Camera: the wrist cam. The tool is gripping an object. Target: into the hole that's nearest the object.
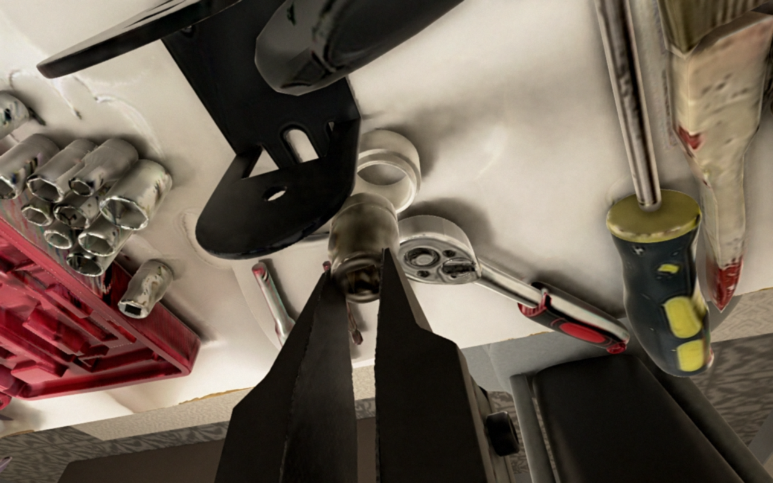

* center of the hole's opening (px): (381, 189)
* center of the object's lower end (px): (364, 221)
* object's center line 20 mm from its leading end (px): (366, 275)
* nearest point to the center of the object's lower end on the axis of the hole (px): (380, 244)
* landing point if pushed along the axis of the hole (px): (368, 168)
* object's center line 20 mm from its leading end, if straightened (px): (360, 275)

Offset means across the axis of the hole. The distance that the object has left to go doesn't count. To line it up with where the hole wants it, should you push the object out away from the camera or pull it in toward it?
Push out

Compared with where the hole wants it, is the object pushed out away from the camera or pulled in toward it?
Pulled in

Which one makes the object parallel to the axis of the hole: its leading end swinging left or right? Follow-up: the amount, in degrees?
right, 4°
